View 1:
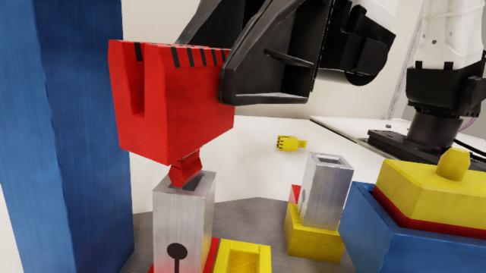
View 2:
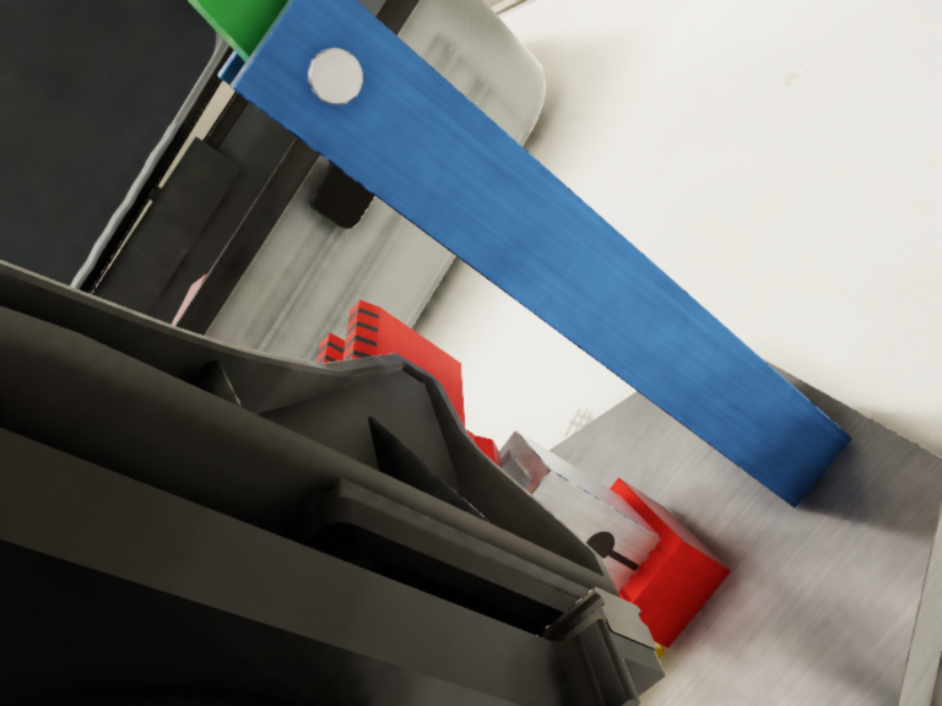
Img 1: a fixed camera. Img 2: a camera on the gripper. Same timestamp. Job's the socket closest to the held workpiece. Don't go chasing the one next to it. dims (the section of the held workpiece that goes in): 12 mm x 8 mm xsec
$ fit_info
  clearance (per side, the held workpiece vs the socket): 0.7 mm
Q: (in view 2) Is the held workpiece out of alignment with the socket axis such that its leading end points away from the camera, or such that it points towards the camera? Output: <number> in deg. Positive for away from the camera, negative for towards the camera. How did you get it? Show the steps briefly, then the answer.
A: If it were straight, the held workpiece would be seen about 55° from end-on
It's seen about 60° from end-on
Its tail end leans 60 - 55 = 5° away from the camera, so its leading end points towards the camera
Answer: -5
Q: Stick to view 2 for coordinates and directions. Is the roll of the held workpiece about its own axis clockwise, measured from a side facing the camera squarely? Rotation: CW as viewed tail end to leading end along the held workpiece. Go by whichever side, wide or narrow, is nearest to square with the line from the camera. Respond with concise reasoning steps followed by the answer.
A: Across its leading end, its midline runs from (489, 478) to (503, 466)
Square to the camera, that would run from (491, 481) to (502, 463)
So it's rolled about 33° clockwise
Answer: Yes
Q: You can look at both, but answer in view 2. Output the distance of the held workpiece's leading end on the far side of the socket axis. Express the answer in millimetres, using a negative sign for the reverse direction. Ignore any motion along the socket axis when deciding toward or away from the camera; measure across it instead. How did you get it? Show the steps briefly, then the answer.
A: View 2: leading end at (496, 472), socket at (507, 480)
View 1: leading end at (186, 179), socket at (187, 180)
Let g be the gap along the axis, d the offset away from view 2's camera, and s the offset downward in view 2
s ≈ -0.5 mm
In view 2 it looks 3.4 mm out along the axis: 0.81 g + 0.59 d = 3.4
In view 1 it looks 0.2 mm out along the axis: 0.87 g - 0.5 d - 0.03 s = 0.2
Solving: g = 2.0 mm, d = 3.1 mm
Answer: +3.1
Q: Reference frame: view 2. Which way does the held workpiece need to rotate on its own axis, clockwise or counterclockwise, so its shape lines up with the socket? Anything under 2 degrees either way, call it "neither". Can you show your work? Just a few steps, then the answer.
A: Across its leading end, its midline runs from (489, 478) to (503, 466)
Matched to the socket, that would run from (490, 480) to (503, 464)
So it's rolled about 20° clockwise
Answer: Counterclockwise
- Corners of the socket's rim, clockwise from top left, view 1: (182, 170), (204, 174), (194, 190), (169, 187)
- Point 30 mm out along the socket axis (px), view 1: (190, 111)
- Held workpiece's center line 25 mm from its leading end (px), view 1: (185, 122)
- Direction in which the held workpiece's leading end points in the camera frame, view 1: [-0.09, 0.92, 0.39]
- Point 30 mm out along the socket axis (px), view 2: (417, 428)
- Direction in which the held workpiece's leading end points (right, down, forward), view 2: [0.75, 0.52, 0.41]
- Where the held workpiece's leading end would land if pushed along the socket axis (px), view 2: (502, 475)
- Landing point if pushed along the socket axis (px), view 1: (185, 183)
